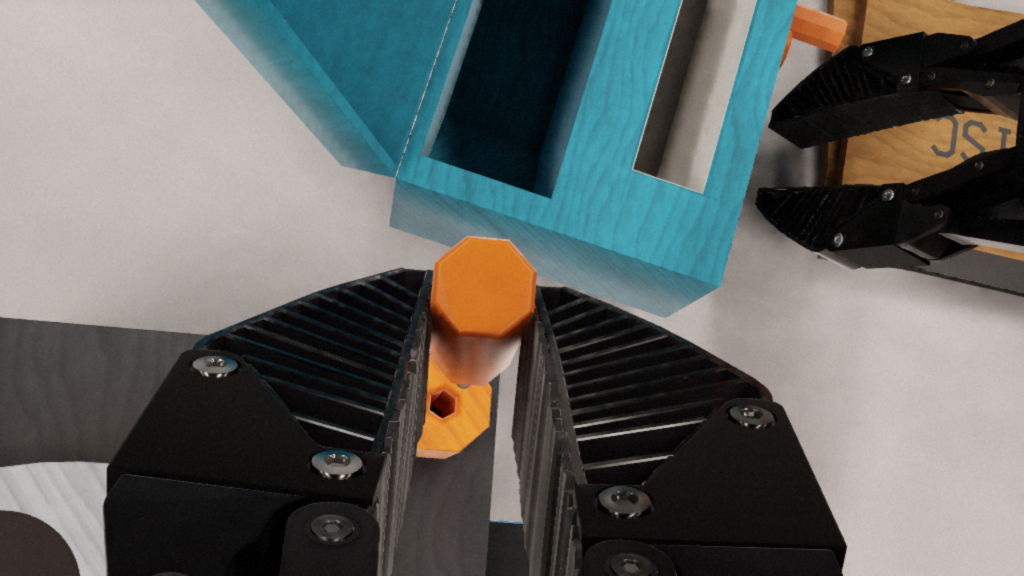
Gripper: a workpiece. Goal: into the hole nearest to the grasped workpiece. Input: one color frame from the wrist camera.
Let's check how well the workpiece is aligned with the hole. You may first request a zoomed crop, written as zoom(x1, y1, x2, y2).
zoom(400, 350, 510, 460)
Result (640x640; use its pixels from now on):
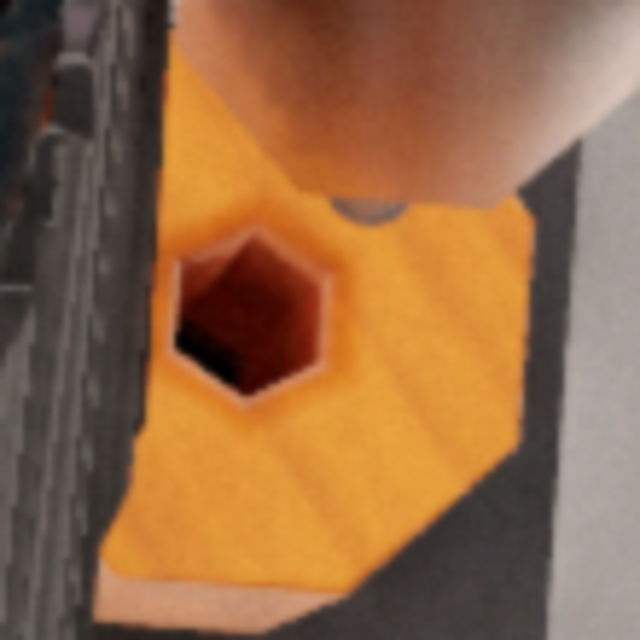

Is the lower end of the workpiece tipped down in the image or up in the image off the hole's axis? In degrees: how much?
Down, 2°

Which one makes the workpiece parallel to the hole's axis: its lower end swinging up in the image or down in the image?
Up

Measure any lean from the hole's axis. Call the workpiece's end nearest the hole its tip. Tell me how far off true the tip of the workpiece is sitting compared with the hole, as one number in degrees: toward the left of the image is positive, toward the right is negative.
-4°

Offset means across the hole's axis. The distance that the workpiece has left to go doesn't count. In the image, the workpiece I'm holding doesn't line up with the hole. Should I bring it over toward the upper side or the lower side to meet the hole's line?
lower

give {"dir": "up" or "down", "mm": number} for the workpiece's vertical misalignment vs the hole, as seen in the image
{"dir": "up", "mm": 3.2}

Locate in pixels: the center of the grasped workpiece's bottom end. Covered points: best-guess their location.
(369, 184)

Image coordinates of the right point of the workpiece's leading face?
(416, 184)

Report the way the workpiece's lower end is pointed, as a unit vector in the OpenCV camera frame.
[-0.07, 0.21, 0.97]

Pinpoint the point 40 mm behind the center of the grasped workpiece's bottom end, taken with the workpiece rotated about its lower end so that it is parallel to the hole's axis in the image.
(491, 57)

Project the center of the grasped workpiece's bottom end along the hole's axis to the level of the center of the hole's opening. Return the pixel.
(326, 229)
